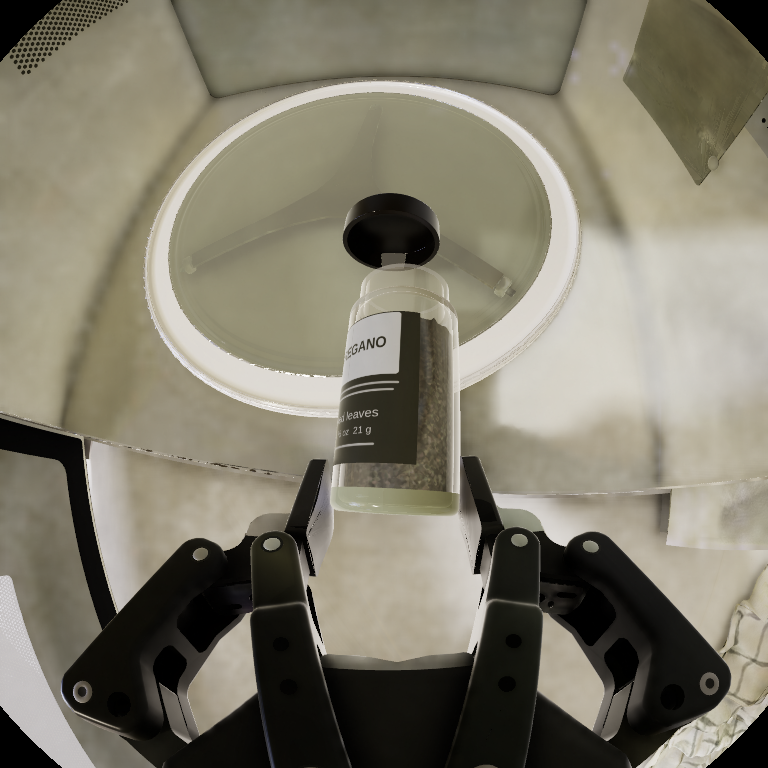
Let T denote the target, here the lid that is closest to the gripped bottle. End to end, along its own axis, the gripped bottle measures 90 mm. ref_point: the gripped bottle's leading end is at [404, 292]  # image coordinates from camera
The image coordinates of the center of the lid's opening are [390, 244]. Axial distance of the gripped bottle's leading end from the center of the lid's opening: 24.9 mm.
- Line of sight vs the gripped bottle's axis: 53°
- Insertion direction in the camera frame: [0.06, -0.96, 0.29]
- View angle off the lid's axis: 50°
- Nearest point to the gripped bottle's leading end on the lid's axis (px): [387, 288]
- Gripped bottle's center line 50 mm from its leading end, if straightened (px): [399, 406]
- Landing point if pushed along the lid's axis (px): [406, 247]
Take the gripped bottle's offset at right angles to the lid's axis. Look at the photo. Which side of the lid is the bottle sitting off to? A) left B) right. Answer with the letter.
B
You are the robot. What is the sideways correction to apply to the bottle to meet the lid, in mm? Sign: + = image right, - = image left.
-7.4 mm
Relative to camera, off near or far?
Far
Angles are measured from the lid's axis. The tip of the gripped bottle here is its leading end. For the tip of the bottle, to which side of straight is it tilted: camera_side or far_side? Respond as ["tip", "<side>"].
["tip", "far_side"]
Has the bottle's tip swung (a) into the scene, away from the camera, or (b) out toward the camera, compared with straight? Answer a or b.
a
